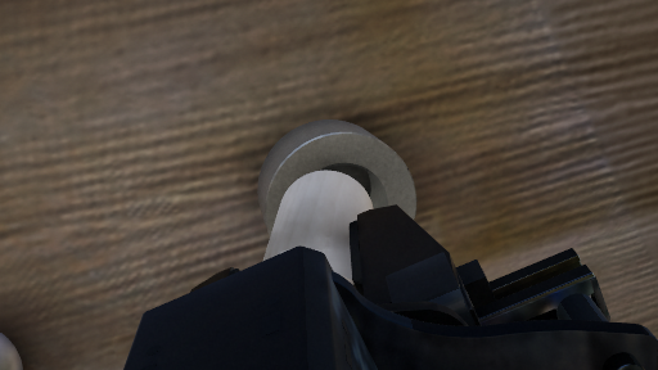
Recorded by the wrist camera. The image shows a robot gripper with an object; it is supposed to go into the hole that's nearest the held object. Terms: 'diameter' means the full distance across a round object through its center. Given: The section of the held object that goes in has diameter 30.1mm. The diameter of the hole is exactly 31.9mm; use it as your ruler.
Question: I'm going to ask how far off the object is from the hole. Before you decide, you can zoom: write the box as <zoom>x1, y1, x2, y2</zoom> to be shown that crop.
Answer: <zoom>180, 70, 450, 340</zoom>
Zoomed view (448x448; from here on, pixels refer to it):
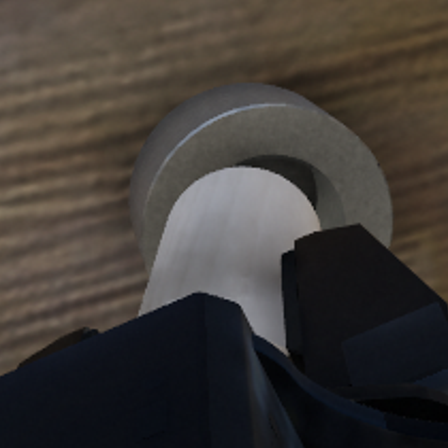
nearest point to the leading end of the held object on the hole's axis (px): x=287, y=253
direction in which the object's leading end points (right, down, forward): [0.01, -0.23, 0.97]
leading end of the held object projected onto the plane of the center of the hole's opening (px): x=228, y=221
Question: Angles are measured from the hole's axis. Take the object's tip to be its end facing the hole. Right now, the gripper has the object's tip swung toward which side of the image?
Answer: Right
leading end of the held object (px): x=243, y=243
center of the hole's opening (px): x=270, y=230
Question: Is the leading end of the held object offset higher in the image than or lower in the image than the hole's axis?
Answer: higher
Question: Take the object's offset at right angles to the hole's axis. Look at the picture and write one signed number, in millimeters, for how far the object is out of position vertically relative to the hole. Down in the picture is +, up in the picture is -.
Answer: -2.4 mm
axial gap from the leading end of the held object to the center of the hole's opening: 17.0 mm
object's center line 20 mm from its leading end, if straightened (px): x=262, y=274
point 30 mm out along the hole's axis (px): x=302, y=273
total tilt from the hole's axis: 11°
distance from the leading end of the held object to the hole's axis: 8.9 mm
